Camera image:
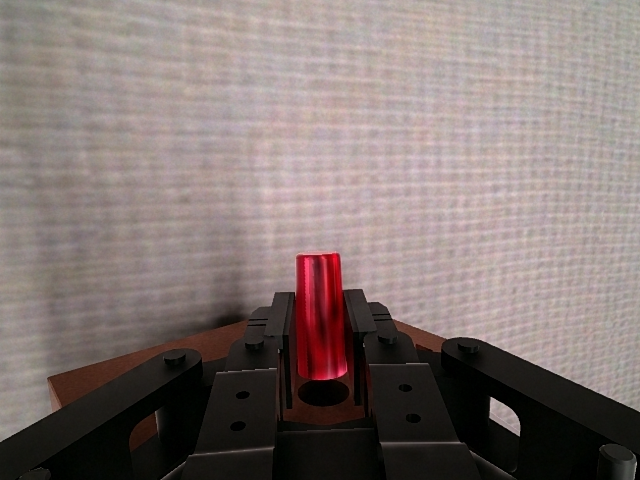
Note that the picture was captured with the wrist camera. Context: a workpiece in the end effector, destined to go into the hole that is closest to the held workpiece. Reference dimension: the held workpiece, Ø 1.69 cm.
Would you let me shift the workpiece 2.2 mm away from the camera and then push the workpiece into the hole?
No. That move goes the wrong way. Swing the workpiece's tail end 7.3° towards the camera, pivoting on its leading end. Shift the workpiece 2.2 mm towards the camera. Then slide it straight in.

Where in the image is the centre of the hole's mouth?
(323, 391)

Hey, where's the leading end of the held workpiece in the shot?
(322, 370)

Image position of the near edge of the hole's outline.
(323, 406)

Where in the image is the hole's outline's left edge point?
(297, 392)

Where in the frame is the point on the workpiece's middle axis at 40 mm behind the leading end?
(317, 256)

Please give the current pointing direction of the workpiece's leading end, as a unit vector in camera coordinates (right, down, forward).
[0.04, 1.00, 0.08]

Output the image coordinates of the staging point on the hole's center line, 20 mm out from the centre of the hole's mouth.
(322, 337)

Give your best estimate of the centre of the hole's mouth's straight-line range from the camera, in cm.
16.6 cm

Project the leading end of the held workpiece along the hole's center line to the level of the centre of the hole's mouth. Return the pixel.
(322, 388)

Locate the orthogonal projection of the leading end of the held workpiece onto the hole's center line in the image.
(323, 373)

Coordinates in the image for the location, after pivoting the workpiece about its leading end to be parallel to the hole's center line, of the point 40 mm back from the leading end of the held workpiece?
(320, 259)
